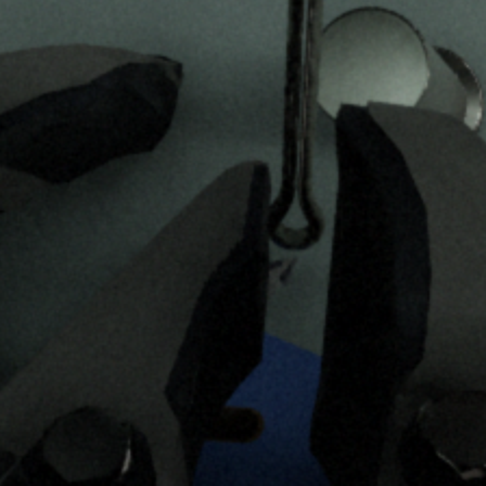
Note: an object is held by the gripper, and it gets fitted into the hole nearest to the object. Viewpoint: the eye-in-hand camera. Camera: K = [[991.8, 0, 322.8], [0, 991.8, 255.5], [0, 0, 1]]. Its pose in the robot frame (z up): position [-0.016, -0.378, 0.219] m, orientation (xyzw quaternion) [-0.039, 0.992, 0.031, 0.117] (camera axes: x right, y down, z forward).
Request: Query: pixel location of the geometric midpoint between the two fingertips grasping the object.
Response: (297, 180)
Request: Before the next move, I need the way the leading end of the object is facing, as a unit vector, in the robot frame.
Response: [0.13, 0.84, -0.53]
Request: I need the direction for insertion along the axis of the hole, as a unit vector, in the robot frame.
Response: [0.11, 0.87, -0.48]
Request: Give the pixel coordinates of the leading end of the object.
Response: (293, 247)
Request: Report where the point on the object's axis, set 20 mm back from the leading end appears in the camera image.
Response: (300, 115)
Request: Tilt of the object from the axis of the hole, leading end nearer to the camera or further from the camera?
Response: Further
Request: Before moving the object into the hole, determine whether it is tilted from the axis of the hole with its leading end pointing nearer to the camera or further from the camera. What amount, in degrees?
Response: 4° further
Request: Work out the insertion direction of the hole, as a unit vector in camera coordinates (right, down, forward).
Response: [-0.06, 0.83, 0.55]
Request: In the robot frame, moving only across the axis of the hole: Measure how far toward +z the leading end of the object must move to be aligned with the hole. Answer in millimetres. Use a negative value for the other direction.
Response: 2.7
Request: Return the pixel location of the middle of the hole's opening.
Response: (223, 423)
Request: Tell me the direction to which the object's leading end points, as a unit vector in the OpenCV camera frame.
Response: [-0.06, 0.79, 0.60]
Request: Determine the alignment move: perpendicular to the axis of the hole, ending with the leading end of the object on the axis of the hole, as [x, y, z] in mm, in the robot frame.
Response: [8.9, 0.3, 2.7]
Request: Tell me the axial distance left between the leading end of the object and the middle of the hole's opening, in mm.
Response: 31.9
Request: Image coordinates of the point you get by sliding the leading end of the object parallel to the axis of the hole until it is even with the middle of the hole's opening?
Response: (285, 424)
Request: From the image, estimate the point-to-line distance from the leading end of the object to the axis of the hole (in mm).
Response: 9.3
